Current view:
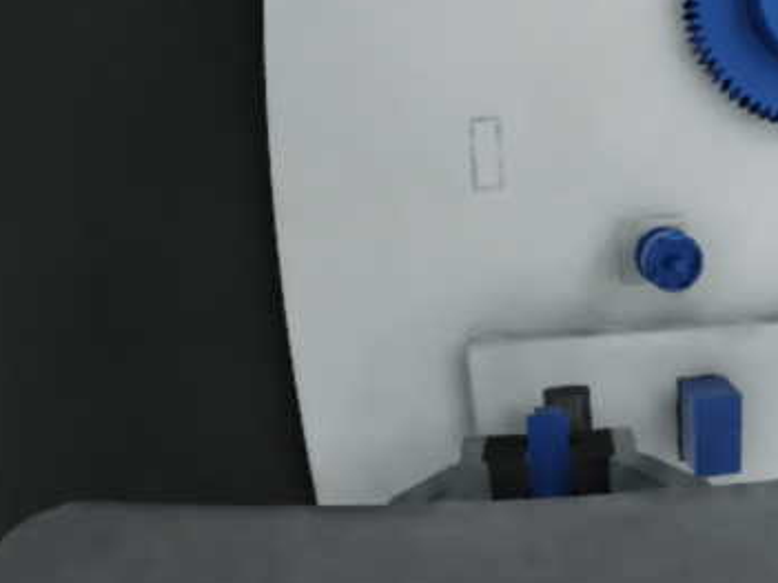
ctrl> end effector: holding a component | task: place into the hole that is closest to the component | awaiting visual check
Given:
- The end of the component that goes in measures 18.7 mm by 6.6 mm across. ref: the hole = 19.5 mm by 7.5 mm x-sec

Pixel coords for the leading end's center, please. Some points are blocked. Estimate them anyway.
[549, 441]

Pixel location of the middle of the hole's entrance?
[568, 430]

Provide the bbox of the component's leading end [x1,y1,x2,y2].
[533, 405, 565, 476]

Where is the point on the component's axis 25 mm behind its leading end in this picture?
[551, 483]

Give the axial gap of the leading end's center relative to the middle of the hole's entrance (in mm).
10 mm

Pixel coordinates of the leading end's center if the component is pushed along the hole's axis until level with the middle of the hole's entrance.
[548, 426]

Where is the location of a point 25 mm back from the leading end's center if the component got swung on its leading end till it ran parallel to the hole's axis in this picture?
[552, 482]

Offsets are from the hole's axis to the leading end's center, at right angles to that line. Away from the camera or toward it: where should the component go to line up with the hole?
Away from it

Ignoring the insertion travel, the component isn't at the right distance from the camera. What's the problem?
It's too close to the camera.

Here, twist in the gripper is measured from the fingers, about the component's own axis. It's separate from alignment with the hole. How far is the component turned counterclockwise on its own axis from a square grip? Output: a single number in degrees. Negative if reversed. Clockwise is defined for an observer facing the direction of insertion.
0.4

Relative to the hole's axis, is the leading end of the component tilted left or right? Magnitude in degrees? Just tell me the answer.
Right, 0.9 degrees
